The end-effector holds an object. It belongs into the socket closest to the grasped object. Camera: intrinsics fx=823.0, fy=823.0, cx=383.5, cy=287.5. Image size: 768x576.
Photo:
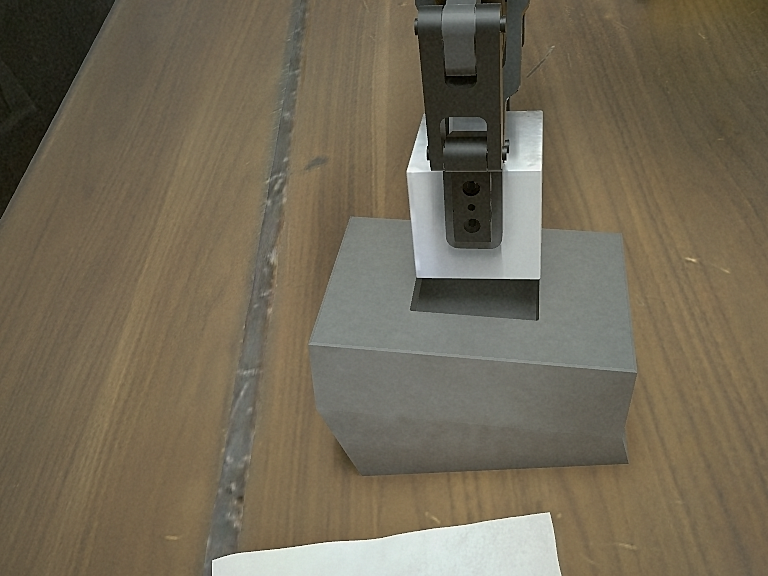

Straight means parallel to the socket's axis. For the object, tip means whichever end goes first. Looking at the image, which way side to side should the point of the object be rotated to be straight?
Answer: Left

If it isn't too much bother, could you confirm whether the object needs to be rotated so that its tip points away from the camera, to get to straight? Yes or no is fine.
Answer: Yes

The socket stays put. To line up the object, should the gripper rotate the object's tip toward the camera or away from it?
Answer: Rotate the tip 3° away from the camera.

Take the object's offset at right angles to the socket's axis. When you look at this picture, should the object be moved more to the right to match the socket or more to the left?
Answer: left

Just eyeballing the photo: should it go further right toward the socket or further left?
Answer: It should go further left.

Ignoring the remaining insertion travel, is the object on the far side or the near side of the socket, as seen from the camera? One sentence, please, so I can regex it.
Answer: It is on the far side.
